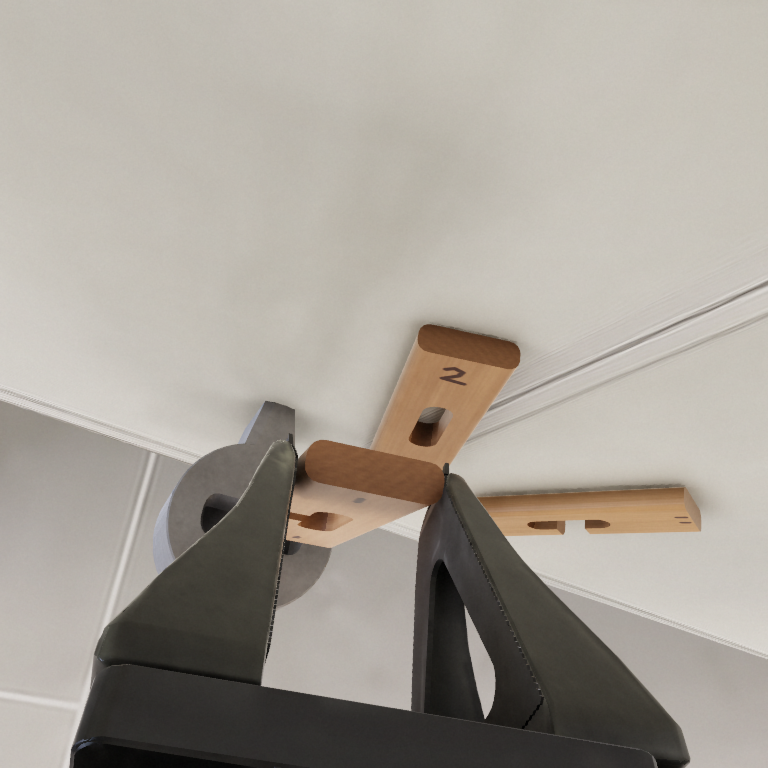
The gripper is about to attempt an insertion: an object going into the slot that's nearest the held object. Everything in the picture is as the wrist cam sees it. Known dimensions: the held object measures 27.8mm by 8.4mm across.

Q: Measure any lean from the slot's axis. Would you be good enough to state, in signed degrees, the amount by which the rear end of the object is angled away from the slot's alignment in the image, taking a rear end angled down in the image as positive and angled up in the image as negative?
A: +7°
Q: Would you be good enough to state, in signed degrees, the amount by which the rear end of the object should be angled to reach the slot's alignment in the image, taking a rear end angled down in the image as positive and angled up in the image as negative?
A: -7°
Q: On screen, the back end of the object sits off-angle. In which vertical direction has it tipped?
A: Down
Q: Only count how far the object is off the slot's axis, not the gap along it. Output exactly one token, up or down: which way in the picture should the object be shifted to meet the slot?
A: up
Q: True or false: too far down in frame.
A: True
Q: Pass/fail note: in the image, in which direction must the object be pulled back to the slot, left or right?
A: Left
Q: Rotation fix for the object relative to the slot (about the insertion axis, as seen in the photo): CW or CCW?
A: CW
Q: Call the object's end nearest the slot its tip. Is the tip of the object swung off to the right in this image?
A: Yes.
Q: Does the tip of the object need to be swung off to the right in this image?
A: No.
